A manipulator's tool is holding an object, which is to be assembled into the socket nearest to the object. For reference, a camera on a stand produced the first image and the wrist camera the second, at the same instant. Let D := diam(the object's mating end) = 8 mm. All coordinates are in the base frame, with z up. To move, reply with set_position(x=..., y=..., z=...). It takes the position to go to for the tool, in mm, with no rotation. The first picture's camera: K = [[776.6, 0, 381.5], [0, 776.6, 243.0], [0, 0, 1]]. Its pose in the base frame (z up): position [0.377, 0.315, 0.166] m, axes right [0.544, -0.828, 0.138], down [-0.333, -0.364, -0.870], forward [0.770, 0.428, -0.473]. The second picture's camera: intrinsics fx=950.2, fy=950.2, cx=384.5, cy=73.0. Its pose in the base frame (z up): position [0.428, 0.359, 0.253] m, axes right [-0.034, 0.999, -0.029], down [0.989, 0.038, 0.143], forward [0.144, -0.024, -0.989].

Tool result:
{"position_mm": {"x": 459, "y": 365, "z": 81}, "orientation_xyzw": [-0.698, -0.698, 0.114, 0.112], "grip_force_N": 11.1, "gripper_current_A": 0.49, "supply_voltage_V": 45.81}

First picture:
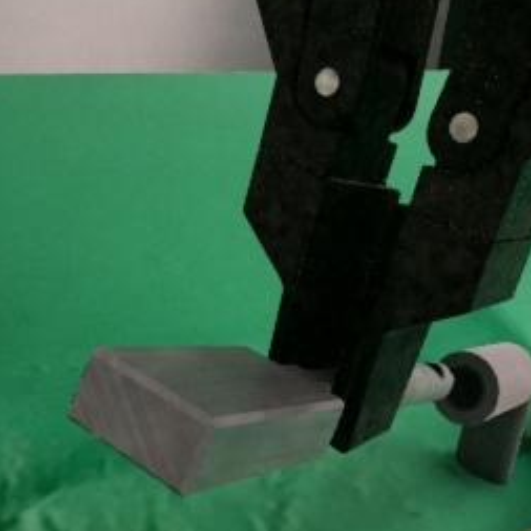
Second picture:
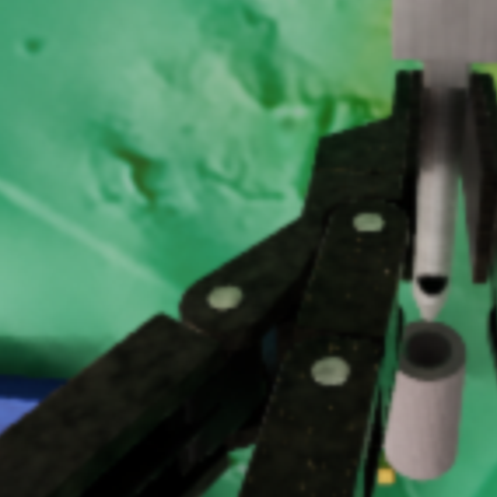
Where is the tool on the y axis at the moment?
365
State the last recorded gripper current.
0.49 A
